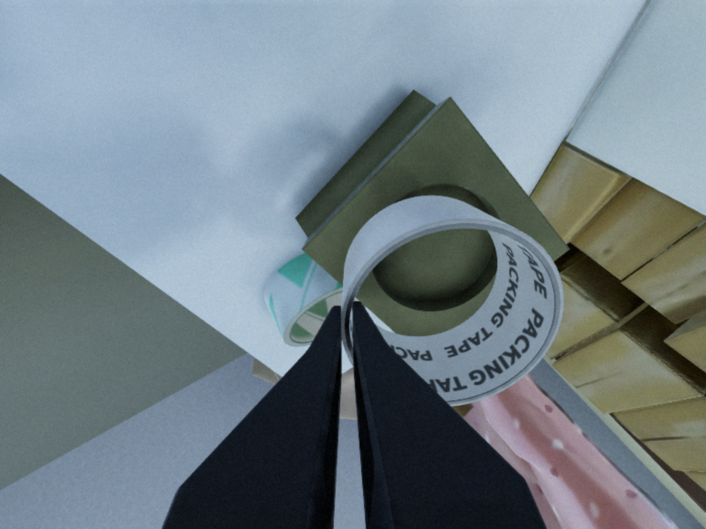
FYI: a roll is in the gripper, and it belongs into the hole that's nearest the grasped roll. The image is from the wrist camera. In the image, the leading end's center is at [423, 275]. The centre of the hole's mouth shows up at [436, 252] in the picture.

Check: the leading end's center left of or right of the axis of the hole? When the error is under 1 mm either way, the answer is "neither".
left
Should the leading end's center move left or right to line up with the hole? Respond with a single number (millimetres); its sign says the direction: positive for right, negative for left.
16
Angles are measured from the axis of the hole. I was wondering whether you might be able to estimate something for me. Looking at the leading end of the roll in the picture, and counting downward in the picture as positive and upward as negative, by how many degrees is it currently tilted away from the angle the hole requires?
-2.0°
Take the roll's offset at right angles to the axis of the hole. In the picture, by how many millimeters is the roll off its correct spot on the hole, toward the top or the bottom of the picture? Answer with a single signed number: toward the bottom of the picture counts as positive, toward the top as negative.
+2 mm
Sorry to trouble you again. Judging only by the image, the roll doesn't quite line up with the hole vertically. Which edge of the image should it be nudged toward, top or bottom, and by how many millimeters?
Top, 2 mm
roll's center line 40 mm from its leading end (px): [445, 317]
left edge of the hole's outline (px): [369, 252]
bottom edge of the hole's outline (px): [430, 311]
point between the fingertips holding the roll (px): [346, 316]
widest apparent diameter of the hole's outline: 138 px
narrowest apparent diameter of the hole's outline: 123 px
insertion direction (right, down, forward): [0.00, -0.35, 0.94]
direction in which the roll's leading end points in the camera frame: [0.00, -0.38, 0.92]
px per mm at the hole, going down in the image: 1.5
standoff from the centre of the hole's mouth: 34 mm
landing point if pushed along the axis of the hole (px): [411, 255]
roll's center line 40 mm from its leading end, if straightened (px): [445, 314]
